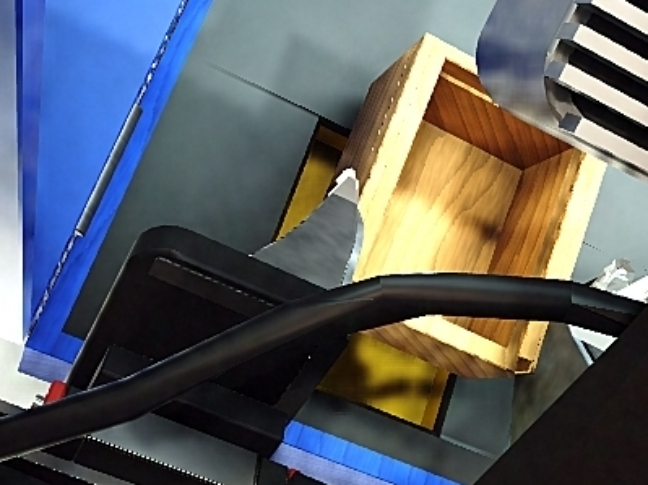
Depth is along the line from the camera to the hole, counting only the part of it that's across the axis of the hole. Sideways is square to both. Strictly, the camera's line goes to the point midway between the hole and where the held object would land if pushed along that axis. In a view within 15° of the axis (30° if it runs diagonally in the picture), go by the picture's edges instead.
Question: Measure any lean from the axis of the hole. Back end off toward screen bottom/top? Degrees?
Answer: Toward screen bottom, 3°
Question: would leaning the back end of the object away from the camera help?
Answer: yes
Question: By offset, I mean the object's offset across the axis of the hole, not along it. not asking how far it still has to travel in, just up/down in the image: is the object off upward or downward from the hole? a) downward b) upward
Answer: b
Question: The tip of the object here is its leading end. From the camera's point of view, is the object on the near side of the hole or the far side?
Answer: The far side.
